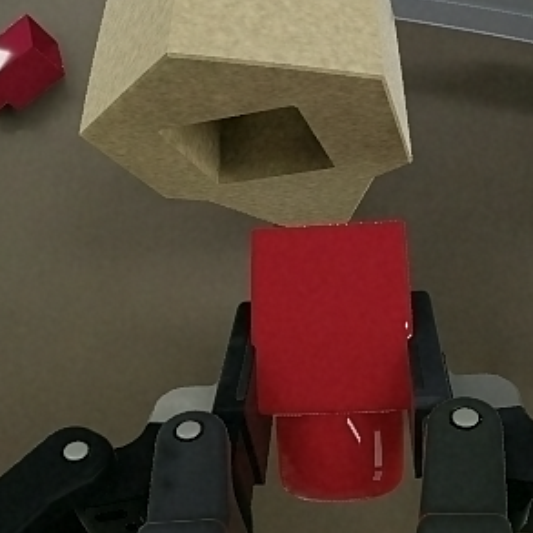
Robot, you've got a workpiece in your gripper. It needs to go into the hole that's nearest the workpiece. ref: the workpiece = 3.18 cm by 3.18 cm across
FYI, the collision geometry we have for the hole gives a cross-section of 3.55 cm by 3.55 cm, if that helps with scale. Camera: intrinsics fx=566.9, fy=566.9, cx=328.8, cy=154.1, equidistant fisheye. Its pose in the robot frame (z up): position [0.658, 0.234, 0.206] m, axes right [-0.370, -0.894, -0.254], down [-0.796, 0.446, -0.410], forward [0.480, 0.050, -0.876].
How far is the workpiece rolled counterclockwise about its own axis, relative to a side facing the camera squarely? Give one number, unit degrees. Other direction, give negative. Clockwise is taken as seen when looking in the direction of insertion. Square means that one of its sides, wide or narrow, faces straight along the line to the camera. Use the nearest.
4

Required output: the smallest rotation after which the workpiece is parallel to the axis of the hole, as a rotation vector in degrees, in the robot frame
[0, 1, 1]

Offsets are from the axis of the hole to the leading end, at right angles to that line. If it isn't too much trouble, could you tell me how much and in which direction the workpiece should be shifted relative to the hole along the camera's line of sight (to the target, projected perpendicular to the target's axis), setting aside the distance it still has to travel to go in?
4.8 mm away from the camera

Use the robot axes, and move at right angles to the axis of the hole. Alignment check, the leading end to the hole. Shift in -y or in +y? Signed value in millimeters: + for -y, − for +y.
-18.7

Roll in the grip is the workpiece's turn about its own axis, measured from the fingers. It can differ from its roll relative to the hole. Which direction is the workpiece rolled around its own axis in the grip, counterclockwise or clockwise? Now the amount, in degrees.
0 degrees

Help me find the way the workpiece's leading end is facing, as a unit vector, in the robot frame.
[0.94, -0.35, 0.02]

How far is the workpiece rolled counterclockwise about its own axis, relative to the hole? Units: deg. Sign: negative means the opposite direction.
-10

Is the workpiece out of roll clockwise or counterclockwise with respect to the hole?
Clockwise

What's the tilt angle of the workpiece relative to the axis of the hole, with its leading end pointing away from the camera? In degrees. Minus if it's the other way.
-1

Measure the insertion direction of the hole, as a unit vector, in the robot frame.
[0.94, -0.34, 0.00]

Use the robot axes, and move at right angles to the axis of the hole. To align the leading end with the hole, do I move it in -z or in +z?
+z

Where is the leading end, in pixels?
(332, 244)

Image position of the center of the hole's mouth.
(251, 150)

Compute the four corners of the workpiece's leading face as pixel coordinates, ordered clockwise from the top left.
(250, 228), (404, 219), (399, 256), (275, 263)

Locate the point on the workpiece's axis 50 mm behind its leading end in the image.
(341, 464)

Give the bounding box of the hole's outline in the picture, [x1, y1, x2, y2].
[156, 104, 335, 184]

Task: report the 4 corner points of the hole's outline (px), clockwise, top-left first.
(156, 130), (295, 104), (335, 167), (217, 184)

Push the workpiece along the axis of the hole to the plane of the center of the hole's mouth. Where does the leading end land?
(327, 140)

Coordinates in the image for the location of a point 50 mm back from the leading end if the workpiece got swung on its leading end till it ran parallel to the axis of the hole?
(342, 465)
